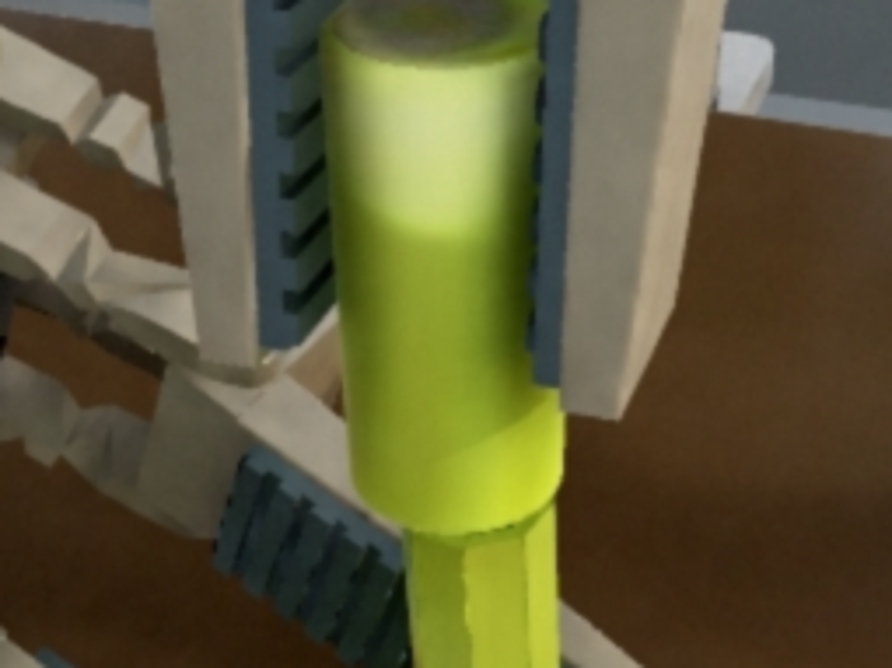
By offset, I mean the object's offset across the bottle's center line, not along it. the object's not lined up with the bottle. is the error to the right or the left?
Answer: to the left
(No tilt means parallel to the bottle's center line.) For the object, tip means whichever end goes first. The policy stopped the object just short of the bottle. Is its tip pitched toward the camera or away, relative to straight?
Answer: Its tip is pitched toward the camera.
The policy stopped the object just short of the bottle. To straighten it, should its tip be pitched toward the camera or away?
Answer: Its tip should be pitched away from the camera.
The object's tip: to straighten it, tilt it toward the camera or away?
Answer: Away, by 4°.
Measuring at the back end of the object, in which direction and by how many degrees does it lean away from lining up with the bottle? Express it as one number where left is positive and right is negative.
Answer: -2°
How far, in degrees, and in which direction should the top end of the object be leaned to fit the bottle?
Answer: 2° to the left
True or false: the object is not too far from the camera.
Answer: True
